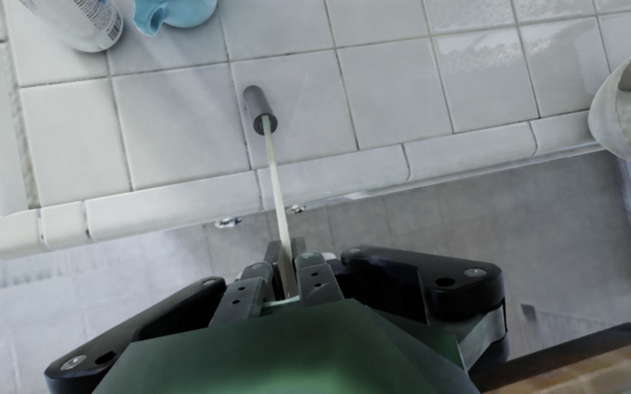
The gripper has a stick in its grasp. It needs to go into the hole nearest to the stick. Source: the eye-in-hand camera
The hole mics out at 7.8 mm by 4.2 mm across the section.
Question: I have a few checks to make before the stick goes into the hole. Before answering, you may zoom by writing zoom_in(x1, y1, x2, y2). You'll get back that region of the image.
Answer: zoom_in(210, 60, 310, 160)
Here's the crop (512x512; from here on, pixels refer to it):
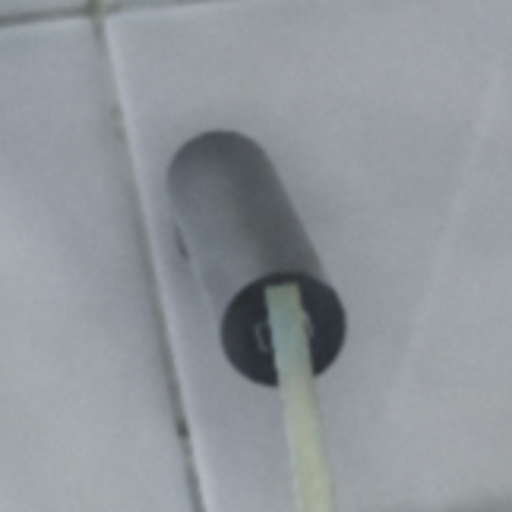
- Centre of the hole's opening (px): (284,331)
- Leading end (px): (281,289)
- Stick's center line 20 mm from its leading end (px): (294,367)
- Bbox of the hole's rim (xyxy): [256, 311, 311, 350]
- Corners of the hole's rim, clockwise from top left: (256,327), (304,311), (311,334), (264,350)
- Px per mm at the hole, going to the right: 6.4
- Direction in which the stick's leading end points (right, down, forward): [-0.19, -0.72, 0.66]
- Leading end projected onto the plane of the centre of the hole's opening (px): (276,276)
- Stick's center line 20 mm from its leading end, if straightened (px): (308,348)
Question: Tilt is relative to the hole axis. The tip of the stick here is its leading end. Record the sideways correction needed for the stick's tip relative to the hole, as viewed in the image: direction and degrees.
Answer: Left, 8.1°
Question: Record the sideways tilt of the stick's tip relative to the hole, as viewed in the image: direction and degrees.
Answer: Right, 8.1°
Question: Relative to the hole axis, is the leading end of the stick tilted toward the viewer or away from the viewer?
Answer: Toward
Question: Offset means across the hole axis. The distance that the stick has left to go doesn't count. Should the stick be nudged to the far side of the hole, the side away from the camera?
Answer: Yes
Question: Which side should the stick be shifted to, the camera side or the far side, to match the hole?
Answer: The far side, 9.0 mm.
